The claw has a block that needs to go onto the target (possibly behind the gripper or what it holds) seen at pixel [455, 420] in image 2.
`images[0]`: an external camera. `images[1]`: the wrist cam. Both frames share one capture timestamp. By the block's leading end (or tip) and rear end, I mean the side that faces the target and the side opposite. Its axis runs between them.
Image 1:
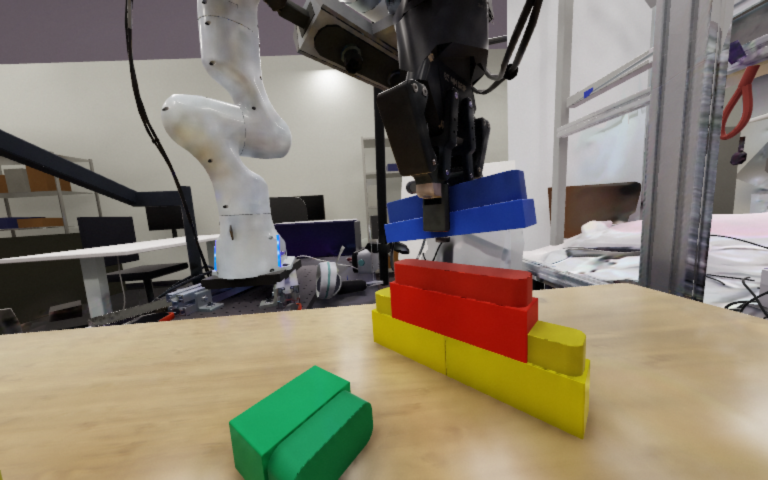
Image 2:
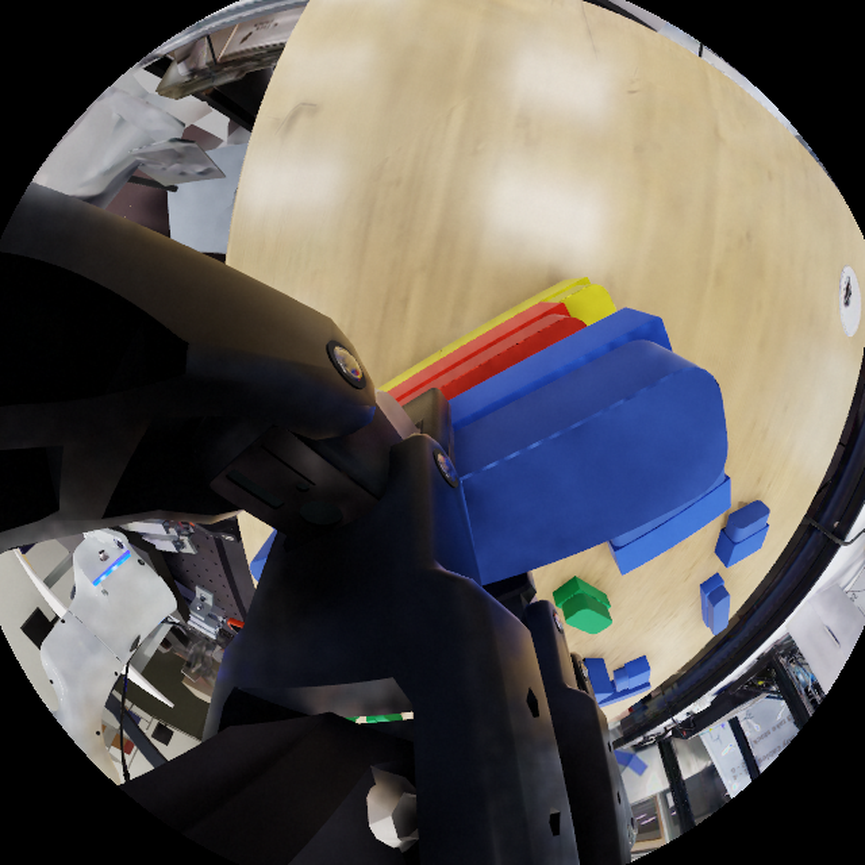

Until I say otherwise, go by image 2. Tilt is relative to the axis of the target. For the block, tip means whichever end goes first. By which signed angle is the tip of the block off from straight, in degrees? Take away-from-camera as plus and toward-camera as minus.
-4°
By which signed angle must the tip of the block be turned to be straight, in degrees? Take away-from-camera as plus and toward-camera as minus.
+4°
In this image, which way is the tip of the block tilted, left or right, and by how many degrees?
Right, 5 degrees
